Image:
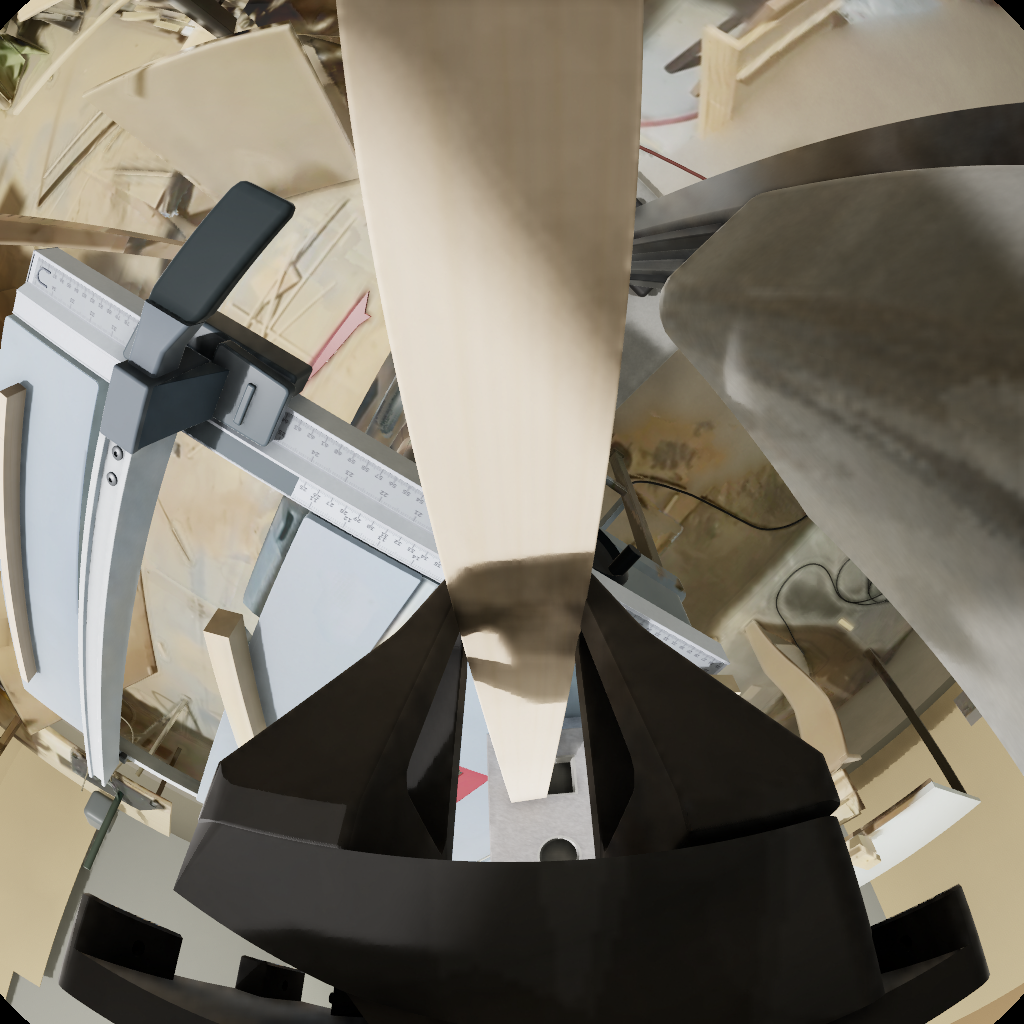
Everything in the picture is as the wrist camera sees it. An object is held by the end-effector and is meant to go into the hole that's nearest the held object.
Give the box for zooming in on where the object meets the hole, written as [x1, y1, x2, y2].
[450, 710, 590, 850]
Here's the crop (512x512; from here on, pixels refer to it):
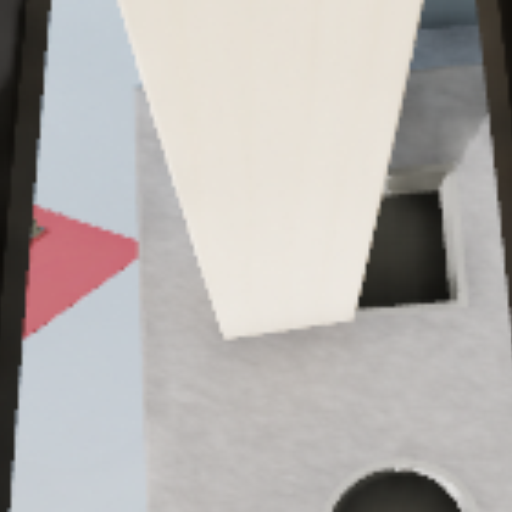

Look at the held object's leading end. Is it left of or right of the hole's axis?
left

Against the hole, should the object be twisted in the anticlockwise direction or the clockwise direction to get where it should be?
clockwise

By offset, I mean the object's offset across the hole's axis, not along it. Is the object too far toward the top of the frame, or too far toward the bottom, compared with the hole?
Too far toward the bottom

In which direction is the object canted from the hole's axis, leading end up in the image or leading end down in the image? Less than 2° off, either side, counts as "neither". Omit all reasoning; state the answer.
neither
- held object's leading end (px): (279, 273)
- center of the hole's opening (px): (378, 241)
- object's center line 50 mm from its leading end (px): (277, 230)
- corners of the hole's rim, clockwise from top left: (300, 181), (447, 170), (459, 300), (308, 312)
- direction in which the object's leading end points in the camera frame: [0.04, 0.66, 0.75]
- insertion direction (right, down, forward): [0.05, 0.65, 0.76]
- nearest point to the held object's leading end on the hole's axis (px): (378, 241)
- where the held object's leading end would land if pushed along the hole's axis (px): (279, 274)
